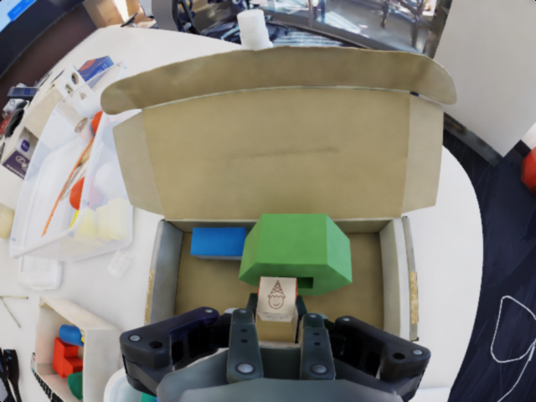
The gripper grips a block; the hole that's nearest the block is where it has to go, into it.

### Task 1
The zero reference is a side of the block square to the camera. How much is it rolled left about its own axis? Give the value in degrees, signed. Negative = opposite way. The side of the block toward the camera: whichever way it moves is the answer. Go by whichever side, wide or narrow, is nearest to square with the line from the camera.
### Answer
+6.0
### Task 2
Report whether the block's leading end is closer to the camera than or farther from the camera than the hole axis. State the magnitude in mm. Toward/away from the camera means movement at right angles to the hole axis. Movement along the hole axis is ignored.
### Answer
Unclear from this view: probably between 5.0 mm closer and 7.0 mm farther. A closer look or another angle would help.
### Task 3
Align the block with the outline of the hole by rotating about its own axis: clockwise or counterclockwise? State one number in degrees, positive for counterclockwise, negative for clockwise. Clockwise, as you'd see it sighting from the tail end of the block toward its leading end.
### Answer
+1.4
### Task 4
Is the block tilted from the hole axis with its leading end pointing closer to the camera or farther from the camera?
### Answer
farther
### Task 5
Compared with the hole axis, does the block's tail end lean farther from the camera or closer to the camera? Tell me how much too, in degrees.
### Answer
4.1 deg closer
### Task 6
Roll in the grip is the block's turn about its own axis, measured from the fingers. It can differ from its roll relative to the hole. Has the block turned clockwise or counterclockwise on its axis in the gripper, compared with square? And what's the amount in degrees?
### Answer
9.0 deg counterclockwise
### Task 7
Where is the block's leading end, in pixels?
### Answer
(279, 283)
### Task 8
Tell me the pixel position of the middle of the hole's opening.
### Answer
(294, 282)
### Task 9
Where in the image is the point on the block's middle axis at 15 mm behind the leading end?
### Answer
(278, 301)
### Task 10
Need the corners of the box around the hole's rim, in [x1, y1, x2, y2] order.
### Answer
[272, 276, 313, 288]
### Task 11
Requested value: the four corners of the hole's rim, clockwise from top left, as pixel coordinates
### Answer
(272, 276), (313, 277), (312, 288), (277, 287)
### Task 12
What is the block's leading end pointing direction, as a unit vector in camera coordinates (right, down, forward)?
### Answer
[0.10, -0.75, 0.65]
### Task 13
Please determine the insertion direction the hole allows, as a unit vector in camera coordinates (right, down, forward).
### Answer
[0.11, -0.79, 0.60]
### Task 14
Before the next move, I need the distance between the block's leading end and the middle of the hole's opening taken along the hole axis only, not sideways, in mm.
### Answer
2.4
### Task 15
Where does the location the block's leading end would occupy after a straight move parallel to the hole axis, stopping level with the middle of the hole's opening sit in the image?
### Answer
(280, 281)
